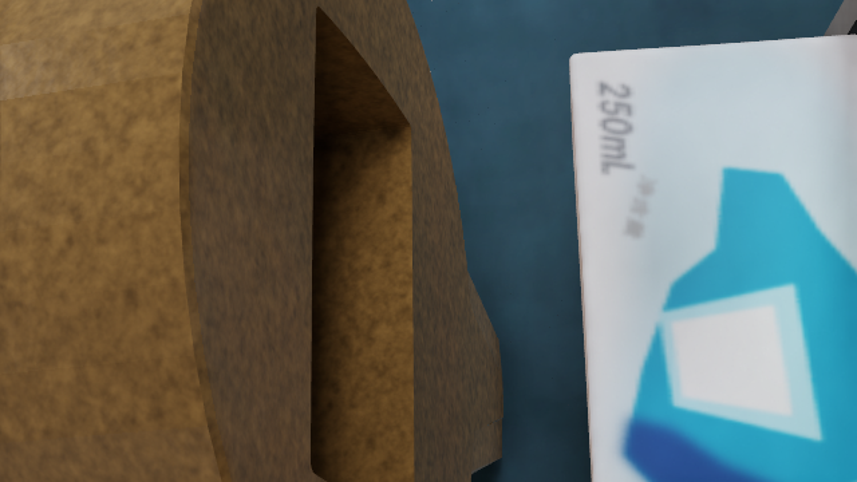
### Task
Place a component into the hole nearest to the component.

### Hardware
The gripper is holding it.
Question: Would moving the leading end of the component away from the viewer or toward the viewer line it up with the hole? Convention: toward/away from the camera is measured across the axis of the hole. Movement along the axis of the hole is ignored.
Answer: Toward

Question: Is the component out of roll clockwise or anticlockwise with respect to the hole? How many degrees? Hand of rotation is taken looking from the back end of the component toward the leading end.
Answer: 7° anticlockwise

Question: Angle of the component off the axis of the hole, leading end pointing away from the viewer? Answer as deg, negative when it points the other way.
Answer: -10

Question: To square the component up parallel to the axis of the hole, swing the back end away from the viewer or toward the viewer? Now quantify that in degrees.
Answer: 10° toward

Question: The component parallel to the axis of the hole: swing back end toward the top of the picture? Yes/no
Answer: Yes
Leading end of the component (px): (581, 300)
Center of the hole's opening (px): (367, 272)
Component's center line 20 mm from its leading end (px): (718, 293)
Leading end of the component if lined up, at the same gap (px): (571, 249)
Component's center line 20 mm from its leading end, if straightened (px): (718, 286)
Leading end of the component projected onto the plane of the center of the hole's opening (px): (379, 320)
